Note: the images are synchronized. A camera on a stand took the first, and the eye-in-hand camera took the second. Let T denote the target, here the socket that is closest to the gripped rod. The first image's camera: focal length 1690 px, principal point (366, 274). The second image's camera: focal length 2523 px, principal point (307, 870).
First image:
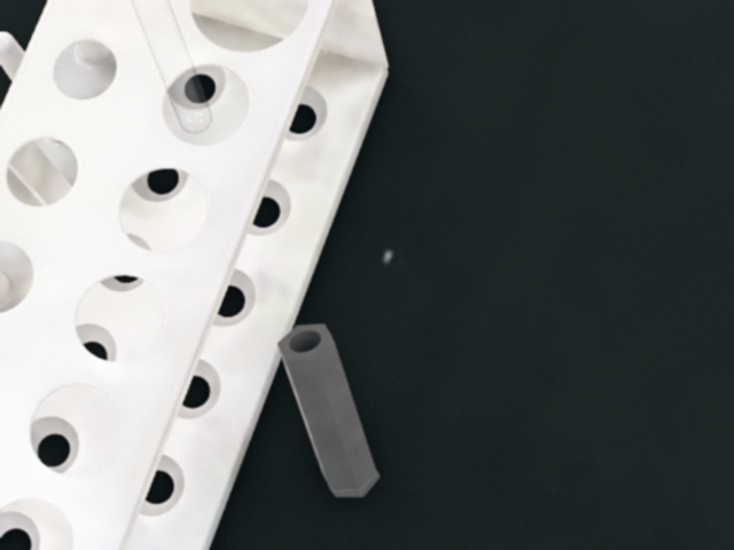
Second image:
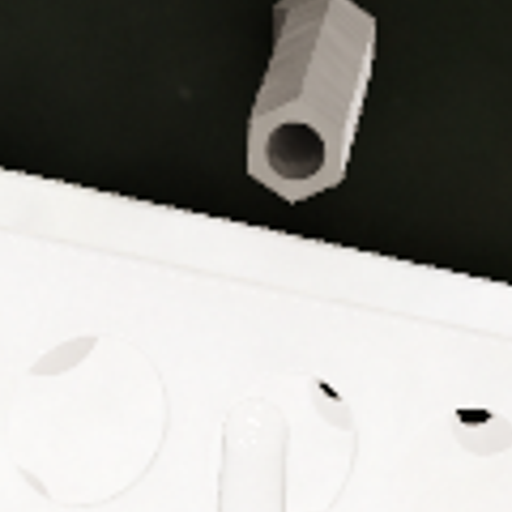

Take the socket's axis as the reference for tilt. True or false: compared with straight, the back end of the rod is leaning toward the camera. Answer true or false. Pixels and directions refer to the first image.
true
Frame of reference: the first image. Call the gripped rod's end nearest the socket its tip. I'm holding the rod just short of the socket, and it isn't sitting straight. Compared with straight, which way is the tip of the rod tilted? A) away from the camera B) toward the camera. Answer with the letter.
A
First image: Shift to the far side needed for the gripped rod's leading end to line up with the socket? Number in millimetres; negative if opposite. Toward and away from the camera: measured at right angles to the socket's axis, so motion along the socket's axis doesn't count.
0.7
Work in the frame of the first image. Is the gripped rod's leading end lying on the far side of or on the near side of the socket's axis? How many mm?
near side, 0.7 mm
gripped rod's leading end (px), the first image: (199, 127)
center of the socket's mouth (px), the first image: (305, 341)
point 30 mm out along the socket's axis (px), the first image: (274, 251)
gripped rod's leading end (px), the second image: (256, 418)
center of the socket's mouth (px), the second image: (295, 151)
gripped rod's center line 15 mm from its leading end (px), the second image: (253, 475)
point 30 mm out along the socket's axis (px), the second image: (269, 233)
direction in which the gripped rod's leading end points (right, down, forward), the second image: [0.01, -0.58, 0.81]
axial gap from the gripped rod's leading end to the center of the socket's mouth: 70.5 mm
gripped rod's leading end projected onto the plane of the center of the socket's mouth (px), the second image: (318, 197)
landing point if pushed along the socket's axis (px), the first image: (278, 352)
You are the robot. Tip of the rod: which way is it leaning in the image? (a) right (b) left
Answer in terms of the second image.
b
